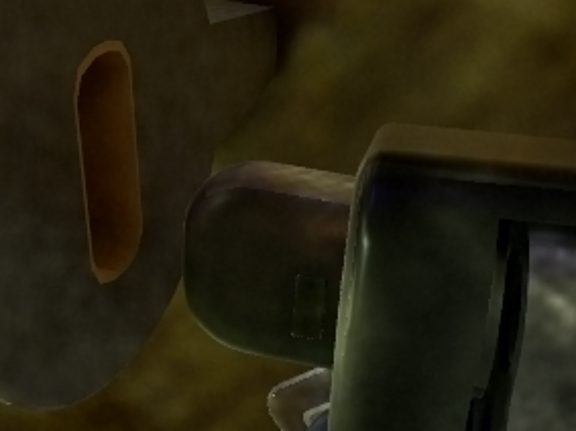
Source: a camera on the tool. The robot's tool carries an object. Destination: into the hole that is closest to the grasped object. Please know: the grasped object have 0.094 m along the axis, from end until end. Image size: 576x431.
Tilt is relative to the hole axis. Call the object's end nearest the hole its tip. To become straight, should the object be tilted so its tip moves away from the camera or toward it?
It should be tilted so its tip moves away from the camera.
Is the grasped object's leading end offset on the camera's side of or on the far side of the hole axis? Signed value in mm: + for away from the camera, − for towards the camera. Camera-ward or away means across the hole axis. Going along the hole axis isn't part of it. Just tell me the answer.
11.9
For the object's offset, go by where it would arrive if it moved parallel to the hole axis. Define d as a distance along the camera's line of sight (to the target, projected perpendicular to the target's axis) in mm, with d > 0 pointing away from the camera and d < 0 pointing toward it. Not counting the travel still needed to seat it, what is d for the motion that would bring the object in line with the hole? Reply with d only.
-11.9
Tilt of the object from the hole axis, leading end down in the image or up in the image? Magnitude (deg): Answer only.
down, 1°
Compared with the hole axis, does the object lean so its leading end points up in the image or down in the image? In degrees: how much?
down, 1°
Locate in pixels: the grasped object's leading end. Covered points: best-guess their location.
(185, 247)
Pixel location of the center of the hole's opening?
(111, 166)
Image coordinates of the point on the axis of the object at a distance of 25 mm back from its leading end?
(324, 273)
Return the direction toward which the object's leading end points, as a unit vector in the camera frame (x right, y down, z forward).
[-0.97, -0.18, 0.14]
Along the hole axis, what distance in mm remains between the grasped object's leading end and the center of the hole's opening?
10.8 mm
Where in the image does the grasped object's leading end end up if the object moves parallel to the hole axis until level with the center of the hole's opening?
(131, 235)
